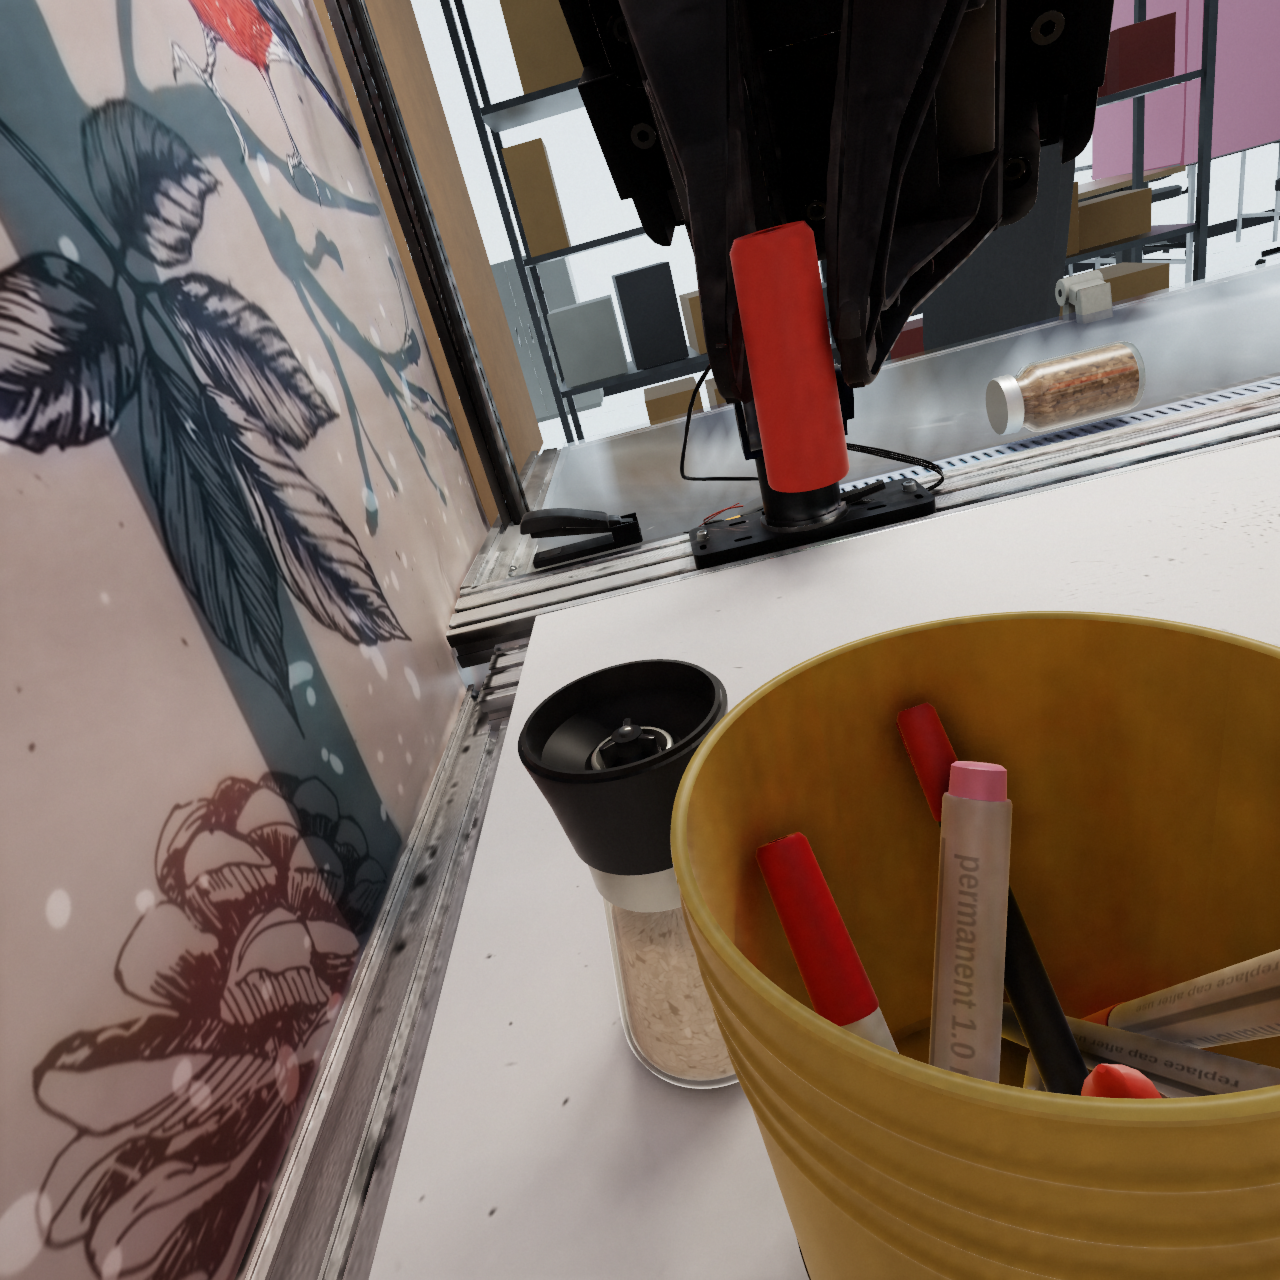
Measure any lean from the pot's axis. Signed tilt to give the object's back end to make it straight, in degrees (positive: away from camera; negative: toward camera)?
+3°

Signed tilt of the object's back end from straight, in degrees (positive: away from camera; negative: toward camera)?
-3°

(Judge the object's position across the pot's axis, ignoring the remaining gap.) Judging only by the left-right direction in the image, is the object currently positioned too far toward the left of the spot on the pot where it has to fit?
Yes

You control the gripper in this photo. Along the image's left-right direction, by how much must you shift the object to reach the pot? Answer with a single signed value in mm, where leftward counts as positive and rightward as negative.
-27.3 mm

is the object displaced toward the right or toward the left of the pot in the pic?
toward the left

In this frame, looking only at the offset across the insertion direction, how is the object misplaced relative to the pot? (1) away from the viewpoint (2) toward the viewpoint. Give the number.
1

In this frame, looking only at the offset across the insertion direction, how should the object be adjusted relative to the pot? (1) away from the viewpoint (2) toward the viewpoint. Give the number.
2

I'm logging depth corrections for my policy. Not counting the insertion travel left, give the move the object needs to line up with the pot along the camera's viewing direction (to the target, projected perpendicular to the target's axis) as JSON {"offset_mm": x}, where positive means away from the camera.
{"offset_mm": -14.7}
